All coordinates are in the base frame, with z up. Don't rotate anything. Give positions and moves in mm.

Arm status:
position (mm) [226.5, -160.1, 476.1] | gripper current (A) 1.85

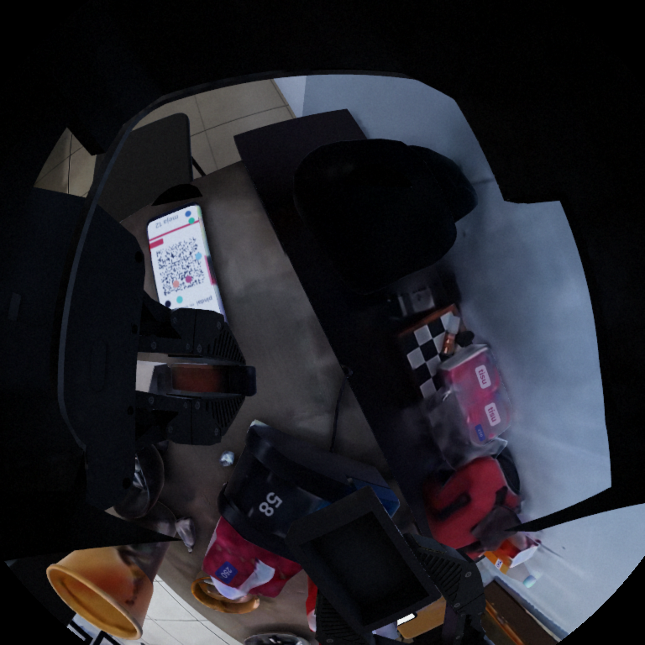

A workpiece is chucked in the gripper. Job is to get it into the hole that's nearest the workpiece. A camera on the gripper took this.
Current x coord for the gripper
226.5 mm
